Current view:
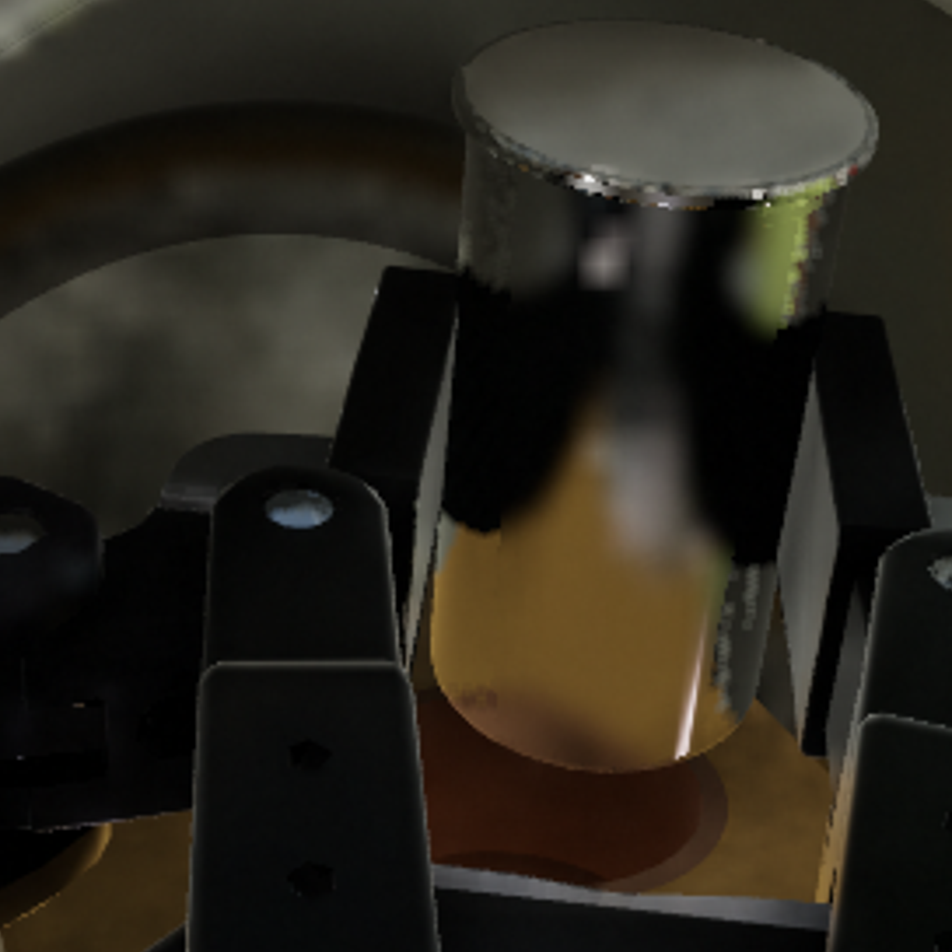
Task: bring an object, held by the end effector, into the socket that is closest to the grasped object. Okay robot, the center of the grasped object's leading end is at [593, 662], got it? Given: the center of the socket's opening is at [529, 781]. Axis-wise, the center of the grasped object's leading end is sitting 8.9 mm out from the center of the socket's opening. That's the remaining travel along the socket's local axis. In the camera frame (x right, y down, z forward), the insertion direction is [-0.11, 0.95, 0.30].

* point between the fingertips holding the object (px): [623, 383]
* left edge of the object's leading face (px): [431, 641]
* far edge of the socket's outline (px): [541, 694]
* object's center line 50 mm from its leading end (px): [652, 205]
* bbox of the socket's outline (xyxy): [354, 692, 702, 887]
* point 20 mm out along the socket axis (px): [551, 591]
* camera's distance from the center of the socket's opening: 18.5 cm
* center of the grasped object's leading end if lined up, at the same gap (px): [538, 698]
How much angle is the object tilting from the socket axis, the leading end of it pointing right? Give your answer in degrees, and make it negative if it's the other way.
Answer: 0
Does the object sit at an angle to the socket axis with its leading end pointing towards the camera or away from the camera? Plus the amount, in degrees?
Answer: away, 12 degrees
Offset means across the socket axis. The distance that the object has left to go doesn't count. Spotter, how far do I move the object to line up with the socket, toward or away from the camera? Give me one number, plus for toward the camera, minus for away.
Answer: +8.3 mm
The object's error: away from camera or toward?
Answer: Away from the camera.
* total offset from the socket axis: 9.6 mm
